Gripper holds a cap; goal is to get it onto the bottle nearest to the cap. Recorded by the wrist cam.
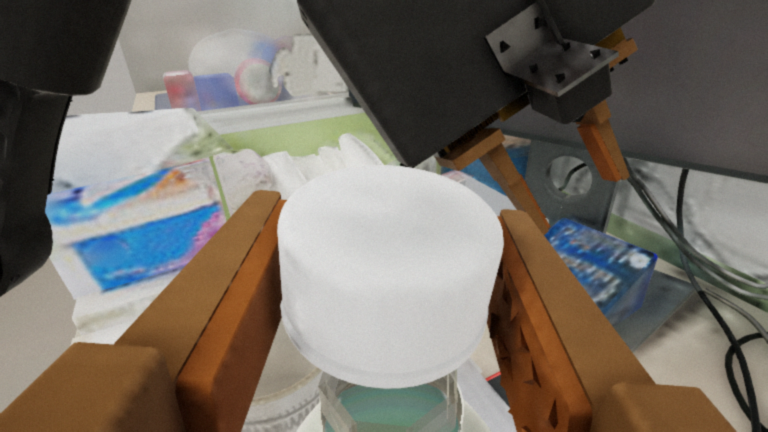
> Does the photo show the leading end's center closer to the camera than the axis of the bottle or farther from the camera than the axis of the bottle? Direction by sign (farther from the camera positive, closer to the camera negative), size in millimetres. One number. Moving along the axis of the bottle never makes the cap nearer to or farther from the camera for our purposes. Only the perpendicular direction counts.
-1.5
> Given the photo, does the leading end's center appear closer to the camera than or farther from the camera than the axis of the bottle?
closer
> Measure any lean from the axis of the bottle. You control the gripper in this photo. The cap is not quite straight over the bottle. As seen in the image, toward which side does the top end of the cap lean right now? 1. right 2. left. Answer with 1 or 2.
1
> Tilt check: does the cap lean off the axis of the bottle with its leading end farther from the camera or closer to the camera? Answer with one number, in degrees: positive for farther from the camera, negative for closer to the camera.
4.9
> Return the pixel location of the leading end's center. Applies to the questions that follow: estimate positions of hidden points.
[384, 299]
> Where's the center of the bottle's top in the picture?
[389, 369]
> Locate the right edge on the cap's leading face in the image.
[482, 302]
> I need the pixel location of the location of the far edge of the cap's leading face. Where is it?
[382, 239]
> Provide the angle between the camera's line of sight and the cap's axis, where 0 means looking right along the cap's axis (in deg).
44.8°
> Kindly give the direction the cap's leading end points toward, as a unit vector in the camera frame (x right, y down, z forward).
[-0.07, 0.83, 0.55]
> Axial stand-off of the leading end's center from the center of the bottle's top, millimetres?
17.2 mm
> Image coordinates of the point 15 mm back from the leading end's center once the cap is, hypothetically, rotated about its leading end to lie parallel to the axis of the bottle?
[380, 212]
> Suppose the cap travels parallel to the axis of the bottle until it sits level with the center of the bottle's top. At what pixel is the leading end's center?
[387, 376]
